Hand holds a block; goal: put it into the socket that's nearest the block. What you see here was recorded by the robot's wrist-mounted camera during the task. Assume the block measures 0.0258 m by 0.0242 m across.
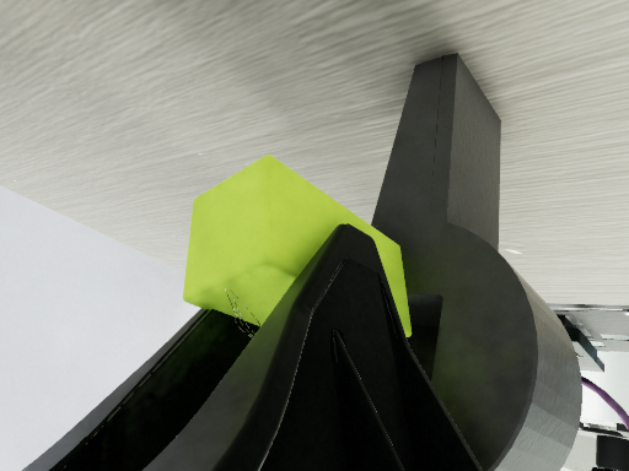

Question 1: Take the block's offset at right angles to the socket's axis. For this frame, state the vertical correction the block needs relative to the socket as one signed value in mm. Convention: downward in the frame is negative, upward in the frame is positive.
-9.3 mm

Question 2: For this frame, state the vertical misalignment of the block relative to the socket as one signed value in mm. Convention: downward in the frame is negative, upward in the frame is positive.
+9.3 mm

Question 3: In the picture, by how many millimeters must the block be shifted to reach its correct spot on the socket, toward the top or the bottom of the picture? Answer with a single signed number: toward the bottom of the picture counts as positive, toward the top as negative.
+9.3 mm

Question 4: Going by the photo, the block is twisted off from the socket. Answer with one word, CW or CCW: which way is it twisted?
CCW

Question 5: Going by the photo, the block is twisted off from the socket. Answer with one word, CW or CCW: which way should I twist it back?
CW

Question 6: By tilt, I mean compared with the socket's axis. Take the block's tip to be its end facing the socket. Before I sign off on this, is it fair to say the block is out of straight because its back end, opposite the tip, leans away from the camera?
Yes

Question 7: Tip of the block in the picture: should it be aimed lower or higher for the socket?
lower

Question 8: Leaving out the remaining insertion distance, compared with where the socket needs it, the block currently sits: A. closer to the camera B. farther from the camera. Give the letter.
B
